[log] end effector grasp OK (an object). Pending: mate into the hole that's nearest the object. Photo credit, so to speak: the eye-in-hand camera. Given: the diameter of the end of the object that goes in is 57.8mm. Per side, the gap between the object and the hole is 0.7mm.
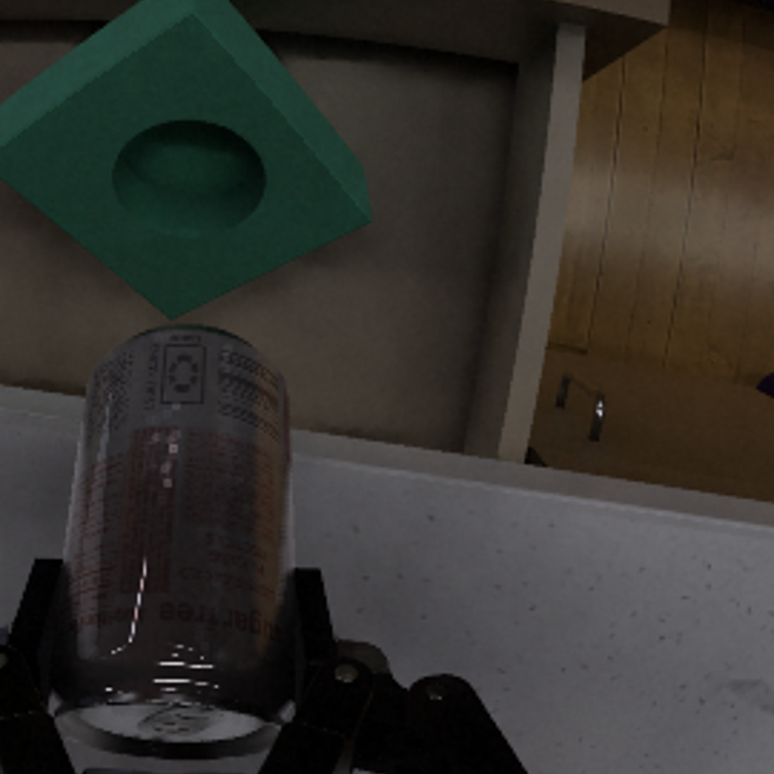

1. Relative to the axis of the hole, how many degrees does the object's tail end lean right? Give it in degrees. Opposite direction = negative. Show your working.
Leading end at (189, 375)
50 mm back along its center line: (180, 528)
If it were straight, that would be at (183, 529)
The difference has a component of 2.9 px left
At about 3.88 px/mm, that's 2.9 / 3.88 = 0.7 mm
Its tail end leans asin(0.7 / 50) = 1° that way, so its leading end points right
So: -1

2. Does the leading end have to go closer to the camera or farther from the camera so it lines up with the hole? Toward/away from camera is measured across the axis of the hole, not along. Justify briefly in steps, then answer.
Leading end at (189, 375), hole at (188, 181)
Gap along the axis ≈ 106.1 mm
Pushed straight in, it lands at (198, 151)
Its miss has a component of 30.8 px closer to the camera
Scale that way ≈ 2.03 px/mm
Offset = 30.8 / 2.03 = 15.2 mm
So: farther

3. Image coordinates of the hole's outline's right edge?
(265, 185)

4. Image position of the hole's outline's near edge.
(191, 119)

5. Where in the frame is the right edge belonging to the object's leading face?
(270, 380)

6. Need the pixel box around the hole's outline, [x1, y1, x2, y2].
[112, 120, 265, 236]

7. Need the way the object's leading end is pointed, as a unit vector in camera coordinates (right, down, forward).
[0.03, -0.82, 0.57]
